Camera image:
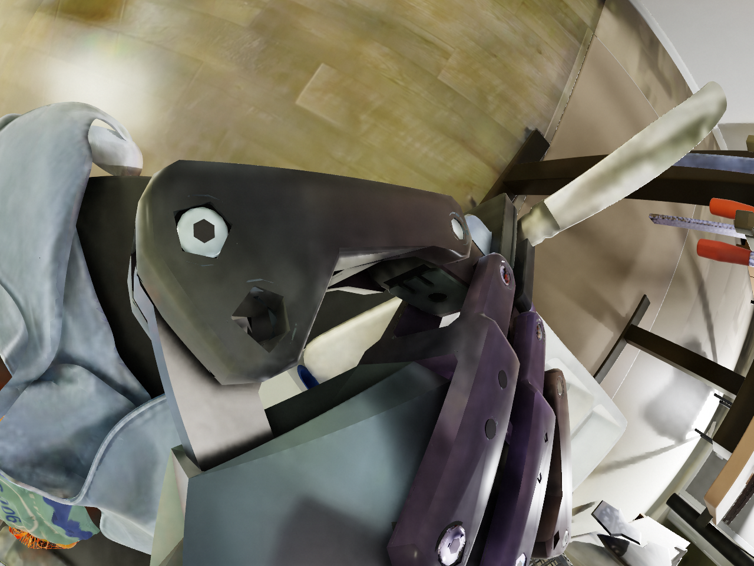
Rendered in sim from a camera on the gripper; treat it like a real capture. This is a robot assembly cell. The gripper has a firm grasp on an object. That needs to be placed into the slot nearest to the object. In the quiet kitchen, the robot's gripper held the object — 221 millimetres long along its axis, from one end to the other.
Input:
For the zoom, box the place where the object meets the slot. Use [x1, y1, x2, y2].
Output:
[250, 290, 420, 460]
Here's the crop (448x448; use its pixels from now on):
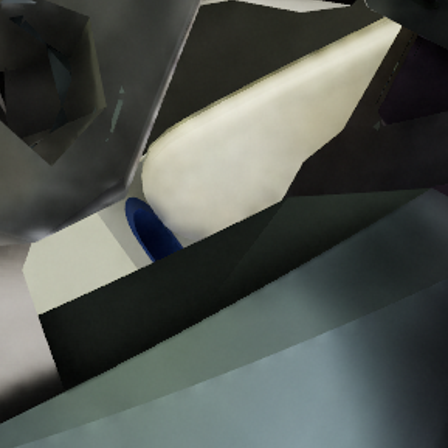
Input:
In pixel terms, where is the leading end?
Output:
[155, 210]
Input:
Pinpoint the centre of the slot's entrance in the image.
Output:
[173, 262]
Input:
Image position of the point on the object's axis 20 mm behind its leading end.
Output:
[238, 162]
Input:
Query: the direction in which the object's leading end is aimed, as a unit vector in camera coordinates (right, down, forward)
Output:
[-0.77, 0.52, 0.37]
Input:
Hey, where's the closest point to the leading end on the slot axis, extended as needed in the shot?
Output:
[182, 257]
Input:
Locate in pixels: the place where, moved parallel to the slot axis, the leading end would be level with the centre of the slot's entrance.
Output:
[147, 215]
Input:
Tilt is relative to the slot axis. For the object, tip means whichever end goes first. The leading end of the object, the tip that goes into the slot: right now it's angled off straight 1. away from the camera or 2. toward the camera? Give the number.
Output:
2
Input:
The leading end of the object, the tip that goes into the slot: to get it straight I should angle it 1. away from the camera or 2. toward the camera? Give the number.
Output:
1
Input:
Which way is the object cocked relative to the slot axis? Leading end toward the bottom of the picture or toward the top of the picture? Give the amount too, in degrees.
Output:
Down, 1°
